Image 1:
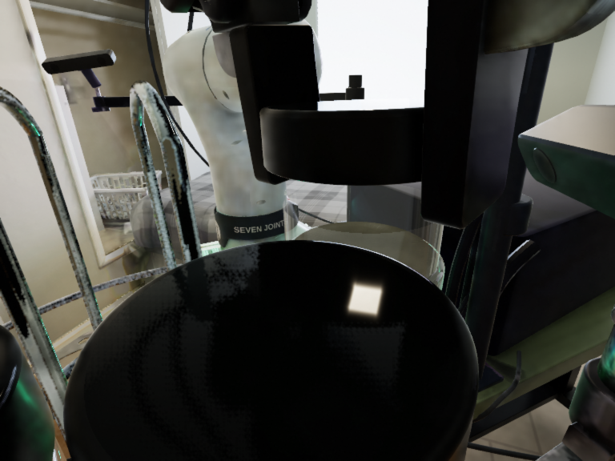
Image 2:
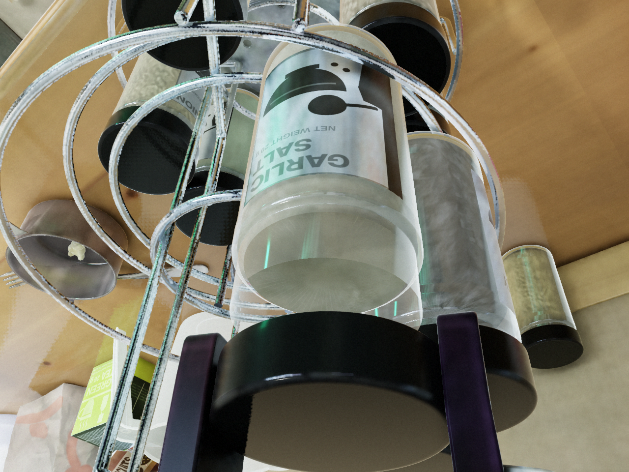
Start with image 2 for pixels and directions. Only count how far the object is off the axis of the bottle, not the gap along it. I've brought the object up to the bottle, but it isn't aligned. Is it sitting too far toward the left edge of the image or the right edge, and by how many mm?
The right edge, 1.9 mm
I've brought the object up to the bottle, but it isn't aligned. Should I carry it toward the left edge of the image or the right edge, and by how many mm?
The left edge, 1.9 mm
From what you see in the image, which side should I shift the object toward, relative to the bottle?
The left
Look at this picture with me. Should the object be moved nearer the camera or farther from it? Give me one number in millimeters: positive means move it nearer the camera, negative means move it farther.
+2.0 mm
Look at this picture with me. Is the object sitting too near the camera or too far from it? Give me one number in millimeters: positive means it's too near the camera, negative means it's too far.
-2.0 mm
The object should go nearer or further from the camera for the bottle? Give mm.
Nearer, 2.0 mm.
